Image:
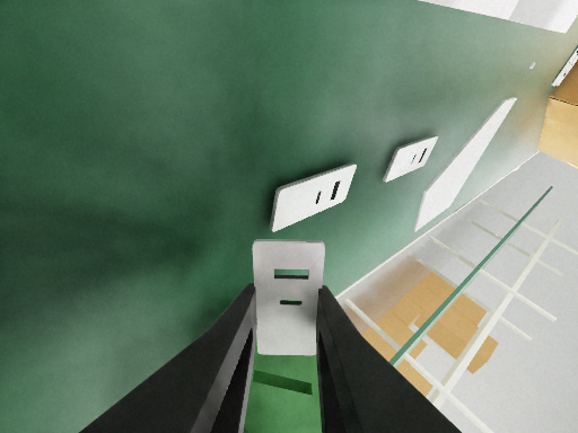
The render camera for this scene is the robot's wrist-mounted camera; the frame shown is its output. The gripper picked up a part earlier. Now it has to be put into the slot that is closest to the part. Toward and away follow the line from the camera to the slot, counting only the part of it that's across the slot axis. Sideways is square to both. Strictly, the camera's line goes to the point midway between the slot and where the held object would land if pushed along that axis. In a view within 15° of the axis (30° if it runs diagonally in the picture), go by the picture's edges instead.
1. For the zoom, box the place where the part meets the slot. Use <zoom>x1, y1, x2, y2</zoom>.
<zoom>240, 190, 460, 410</zoom>
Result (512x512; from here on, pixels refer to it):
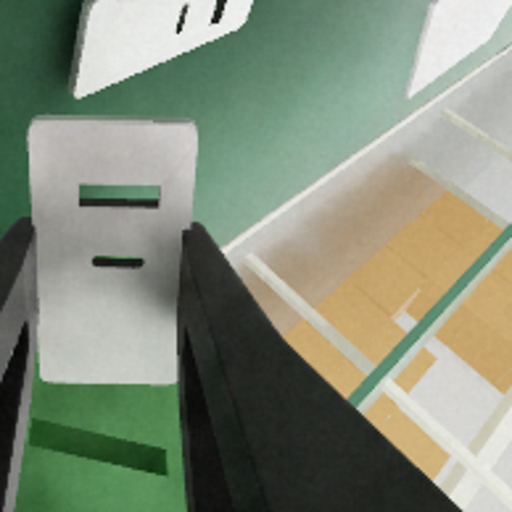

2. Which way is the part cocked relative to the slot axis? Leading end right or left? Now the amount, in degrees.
Right, 17.9°

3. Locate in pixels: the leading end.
(109, 378)

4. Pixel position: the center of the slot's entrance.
(99, 447)

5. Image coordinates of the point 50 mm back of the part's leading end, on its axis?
(113, 124)

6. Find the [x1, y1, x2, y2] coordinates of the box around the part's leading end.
[40, 371, 177, 385]

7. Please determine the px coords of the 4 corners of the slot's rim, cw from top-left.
(31, 417), (166, 449), (168, 476), (28, 444)

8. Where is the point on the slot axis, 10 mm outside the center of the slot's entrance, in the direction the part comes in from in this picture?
(118, 413)

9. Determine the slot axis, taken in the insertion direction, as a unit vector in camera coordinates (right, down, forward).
[-0.34, 0.82, 0.46]

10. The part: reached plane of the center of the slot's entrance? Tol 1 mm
No

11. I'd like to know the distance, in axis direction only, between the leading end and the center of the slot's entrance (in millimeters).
17.9 mm
